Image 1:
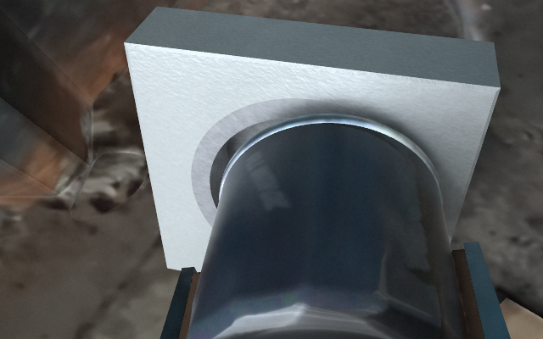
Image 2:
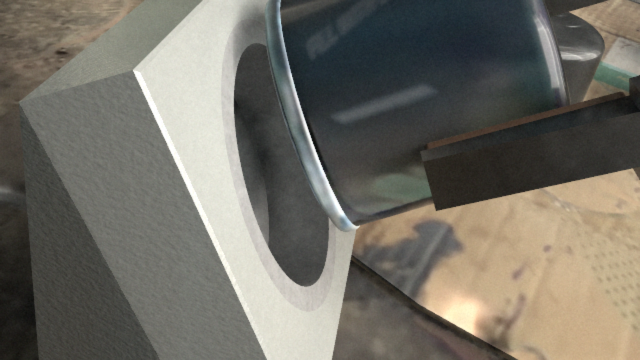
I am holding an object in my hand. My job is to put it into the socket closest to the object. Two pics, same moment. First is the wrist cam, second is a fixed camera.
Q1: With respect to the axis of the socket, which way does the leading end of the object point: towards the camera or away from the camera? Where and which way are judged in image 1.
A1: away
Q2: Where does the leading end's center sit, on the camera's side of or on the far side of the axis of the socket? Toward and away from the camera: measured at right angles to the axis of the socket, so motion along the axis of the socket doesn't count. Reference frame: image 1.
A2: camera's side
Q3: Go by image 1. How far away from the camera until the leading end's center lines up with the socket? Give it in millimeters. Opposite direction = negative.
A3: 9.9
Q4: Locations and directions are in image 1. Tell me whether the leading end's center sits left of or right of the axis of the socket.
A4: right
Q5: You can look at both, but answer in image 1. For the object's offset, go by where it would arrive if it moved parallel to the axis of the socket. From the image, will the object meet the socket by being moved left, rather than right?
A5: Yes
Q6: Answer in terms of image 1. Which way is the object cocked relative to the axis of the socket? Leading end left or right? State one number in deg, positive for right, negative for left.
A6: -7
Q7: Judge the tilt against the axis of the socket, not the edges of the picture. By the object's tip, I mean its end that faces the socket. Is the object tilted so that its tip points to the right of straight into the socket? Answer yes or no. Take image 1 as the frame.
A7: no
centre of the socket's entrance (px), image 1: (307, 202)
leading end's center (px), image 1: (328, 200)
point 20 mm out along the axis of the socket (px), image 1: (295, 246)
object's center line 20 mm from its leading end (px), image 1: (327, 248)
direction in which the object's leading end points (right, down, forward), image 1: [0.10, -0.63, 0.77]
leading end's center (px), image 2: (306, 117)
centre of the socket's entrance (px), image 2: (287, 164)
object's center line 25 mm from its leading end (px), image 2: (391, 89)
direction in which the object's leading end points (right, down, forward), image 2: [-0.94, 0.29, 0.18]
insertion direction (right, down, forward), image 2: [-0.94, 0.20, 0.28]
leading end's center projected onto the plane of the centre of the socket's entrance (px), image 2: (282, 123)
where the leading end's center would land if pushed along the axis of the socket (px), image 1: (332, 185)
